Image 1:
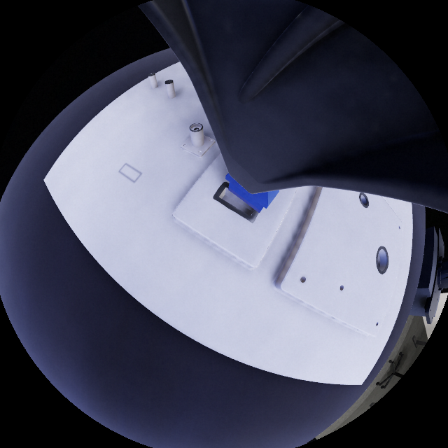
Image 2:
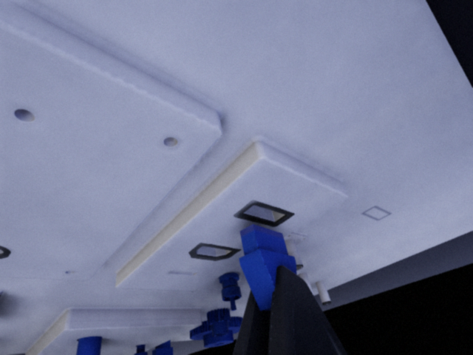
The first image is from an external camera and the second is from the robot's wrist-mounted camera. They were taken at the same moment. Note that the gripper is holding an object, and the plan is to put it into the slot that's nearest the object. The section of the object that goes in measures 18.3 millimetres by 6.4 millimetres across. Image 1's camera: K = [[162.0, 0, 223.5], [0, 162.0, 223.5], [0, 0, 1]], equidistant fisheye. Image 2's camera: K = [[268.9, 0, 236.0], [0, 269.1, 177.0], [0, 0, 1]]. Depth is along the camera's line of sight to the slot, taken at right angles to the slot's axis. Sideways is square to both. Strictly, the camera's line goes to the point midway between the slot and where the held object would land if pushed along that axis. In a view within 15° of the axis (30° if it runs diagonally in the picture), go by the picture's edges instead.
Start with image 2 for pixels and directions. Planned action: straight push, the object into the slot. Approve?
Not yet. Tilt the object's rear end 3° toward the viewer, pivoting on its leading end. Roll it 7° anticlockwise, as seen from its rear end. Move the object 3 mm to the right and 2 mm away from the viewer. Then push it straight in.
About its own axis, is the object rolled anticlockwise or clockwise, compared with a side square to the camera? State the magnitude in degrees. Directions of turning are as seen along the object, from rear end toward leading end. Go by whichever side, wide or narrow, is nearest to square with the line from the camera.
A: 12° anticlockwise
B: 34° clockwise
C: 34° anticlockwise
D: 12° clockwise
C
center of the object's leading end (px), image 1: (247, 196)
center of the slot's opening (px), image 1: (238, 201)
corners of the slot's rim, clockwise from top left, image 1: (226, 186), (257, 205), (250, 216), (218, 196)
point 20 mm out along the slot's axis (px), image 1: (245, 182)
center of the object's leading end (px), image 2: (262, 232)
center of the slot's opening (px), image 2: (265, 214)
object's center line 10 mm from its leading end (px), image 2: (268, 258)
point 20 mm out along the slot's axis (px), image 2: (278, 263)
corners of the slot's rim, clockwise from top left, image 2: (241, 214), (254, 204), (288, 215), (275, 223)
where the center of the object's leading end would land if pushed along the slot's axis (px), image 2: (257, 214)
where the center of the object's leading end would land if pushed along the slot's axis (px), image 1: (244, 202)
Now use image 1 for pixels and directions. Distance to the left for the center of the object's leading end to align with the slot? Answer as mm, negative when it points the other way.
3
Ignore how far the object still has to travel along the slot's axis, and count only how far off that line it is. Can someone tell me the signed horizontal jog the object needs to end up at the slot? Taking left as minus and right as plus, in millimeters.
-3 mm
